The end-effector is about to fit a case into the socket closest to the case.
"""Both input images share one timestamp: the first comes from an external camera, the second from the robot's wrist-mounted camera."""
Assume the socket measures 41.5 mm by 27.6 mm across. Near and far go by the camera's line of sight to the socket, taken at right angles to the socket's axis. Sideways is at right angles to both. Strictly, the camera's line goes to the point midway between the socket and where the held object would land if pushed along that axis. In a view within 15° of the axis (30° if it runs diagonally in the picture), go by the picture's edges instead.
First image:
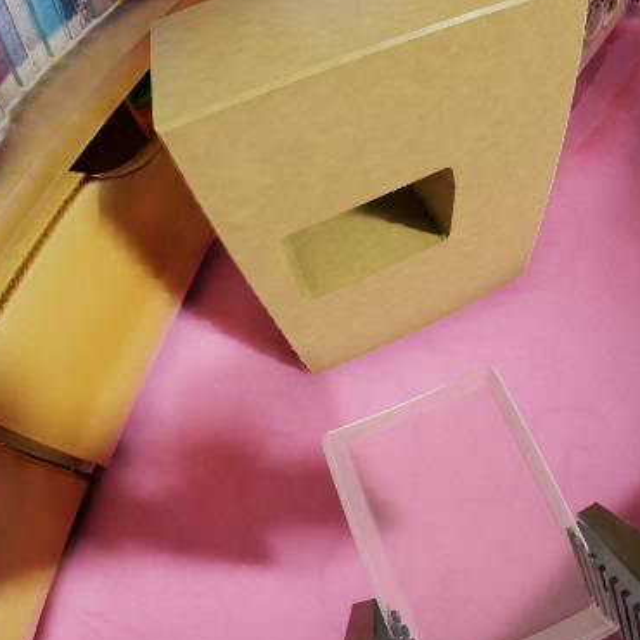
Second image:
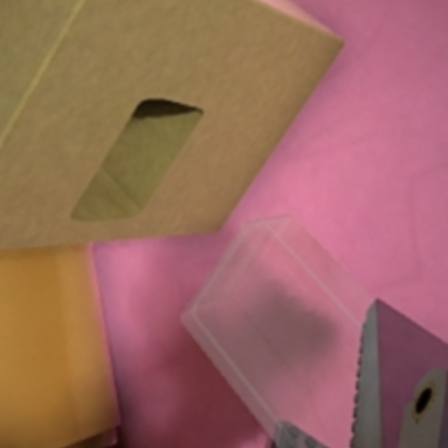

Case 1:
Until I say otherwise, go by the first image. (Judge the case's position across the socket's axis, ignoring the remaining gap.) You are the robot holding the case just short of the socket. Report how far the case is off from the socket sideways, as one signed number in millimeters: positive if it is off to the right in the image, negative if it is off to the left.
-9.7 mm
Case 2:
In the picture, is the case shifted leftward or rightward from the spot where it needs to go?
It's shifted leftward.
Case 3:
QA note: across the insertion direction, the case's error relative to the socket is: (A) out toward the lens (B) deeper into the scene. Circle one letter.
B
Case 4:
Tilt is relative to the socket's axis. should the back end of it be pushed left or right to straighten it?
right
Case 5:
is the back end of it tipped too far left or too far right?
left
